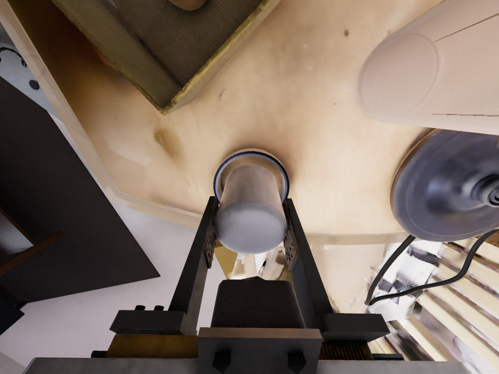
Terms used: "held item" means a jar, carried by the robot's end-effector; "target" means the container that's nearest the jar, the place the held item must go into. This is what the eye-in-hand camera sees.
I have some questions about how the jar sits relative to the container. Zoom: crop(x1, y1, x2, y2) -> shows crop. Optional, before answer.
crop(200, 130, 360, 290)
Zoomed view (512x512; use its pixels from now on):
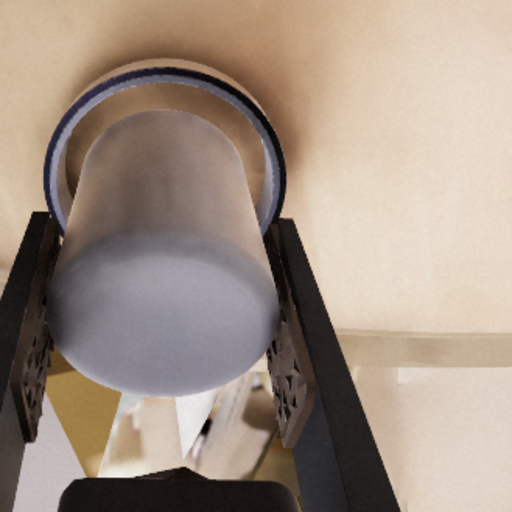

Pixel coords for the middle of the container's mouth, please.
(164,189)

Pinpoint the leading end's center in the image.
(162,180)

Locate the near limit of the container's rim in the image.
(169,82)

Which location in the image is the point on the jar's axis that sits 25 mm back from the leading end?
(162,231)

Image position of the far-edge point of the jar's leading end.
(159,243)

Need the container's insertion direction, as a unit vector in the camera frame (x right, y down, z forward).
[0.03, -0.39, 0.92]

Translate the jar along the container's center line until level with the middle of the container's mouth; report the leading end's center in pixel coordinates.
(163,172)

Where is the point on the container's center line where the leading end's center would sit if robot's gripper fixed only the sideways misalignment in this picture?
(163,198)

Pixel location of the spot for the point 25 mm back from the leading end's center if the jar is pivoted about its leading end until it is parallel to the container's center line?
(160,217)

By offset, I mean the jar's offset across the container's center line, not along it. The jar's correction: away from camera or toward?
Away from the camera.

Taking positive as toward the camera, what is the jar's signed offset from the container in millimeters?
+6.0 mm

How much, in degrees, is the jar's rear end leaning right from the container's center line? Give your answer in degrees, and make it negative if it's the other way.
1

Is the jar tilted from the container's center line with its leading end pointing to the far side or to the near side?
Near side
